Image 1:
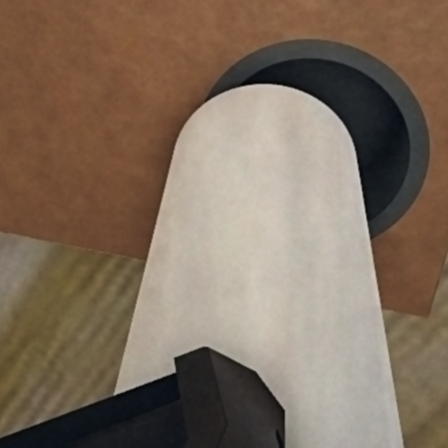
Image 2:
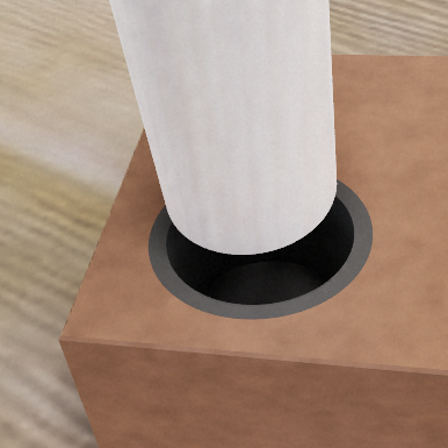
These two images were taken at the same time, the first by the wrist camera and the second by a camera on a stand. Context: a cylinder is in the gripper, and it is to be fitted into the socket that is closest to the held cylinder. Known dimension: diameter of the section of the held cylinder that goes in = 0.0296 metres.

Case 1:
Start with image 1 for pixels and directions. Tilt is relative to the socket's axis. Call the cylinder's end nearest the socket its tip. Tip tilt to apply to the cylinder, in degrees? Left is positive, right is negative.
-6.4°
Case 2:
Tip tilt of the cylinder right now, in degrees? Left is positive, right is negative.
+6.4°
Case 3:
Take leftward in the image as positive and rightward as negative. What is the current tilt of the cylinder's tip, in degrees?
6.4°
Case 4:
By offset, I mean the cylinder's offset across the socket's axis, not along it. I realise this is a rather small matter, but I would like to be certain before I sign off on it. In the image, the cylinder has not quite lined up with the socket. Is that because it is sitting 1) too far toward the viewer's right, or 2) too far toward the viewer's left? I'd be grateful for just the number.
2
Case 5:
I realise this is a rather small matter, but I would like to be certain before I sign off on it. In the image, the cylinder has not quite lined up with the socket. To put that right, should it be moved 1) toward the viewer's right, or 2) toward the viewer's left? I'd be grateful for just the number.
1
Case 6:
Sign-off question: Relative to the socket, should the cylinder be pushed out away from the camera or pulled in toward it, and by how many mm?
In toward the camera, 2.7 mm
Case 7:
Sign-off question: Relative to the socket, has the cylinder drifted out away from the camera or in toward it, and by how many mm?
Out away from the camera, 2.7 mm
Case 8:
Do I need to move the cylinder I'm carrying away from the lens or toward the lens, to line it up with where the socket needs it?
I need to move it toward the lens.
